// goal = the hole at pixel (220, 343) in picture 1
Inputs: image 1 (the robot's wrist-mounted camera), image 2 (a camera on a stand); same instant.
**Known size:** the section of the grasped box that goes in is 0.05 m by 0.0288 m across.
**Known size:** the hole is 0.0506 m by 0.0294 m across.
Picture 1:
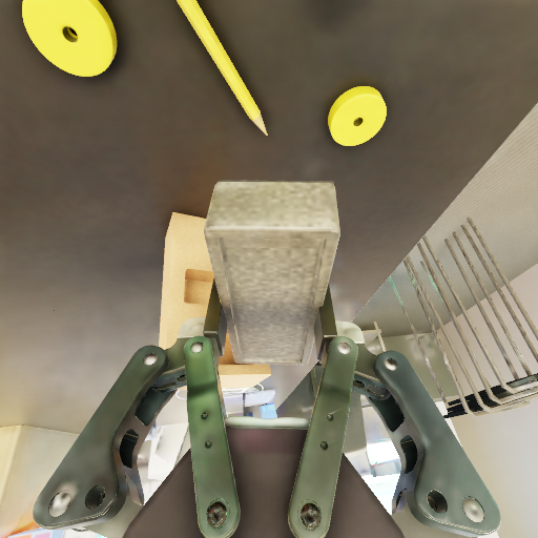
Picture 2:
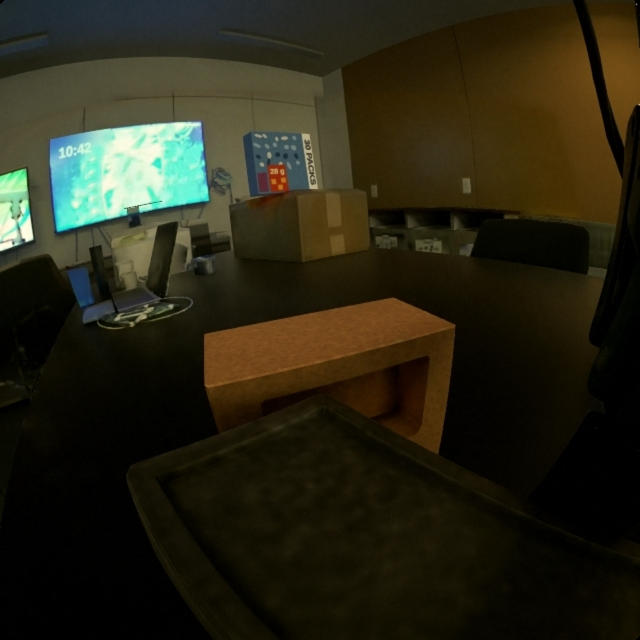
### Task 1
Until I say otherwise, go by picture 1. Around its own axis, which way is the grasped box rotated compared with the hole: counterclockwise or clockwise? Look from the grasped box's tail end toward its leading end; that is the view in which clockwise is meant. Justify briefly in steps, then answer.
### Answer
Across its leading end, its midline runs from [237, 344] to [307, 345]
Matched to the hole, that would run from [237, 350] to [306, 340]
So it's rolled about 10° clockwise
=> Clockwise
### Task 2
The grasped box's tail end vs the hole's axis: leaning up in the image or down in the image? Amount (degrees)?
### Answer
Up, 1 degree
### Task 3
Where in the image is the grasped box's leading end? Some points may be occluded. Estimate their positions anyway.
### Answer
[272, 345]
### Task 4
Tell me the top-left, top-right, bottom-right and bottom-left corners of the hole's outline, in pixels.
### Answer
[183, 321], [251, 325], [256, 364], [182, 365]
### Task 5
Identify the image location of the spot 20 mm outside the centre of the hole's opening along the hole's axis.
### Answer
[229, 332]
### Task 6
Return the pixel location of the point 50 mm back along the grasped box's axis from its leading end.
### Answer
[272, 310]
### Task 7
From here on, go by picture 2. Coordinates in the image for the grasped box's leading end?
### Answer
[240, 474]
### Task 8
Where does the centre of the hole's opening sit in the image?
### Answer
[354, 421]
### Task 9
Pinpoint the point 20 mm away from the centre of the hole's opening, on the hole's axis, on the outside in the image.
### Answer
[390, 466]
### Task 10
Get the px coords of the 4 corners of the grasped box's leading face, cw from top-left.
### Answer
[119, 464], [322, 390], [313, 472], [157, 552]
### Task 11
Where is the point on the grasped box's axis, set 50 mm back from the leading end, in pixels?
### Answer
[437, 625]
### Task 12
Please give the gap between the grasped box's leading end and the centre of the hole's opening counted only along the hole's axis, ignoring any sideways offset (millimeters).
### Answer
12.8 mm
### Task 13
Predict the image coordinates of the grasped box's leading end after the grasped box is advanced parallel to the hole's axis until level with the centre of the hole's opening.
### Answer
[233, 439]
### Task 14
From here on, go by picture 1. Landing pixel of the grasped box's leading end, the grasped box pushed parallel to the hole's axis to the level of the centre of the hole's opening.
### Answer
[264, 351]
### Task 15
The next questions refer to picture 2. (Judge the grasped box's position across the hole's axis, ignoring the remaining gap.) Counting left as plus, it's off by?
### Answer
31.6 mm
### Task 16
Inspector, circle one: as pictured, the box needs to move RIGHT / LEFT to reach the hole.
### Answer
Right
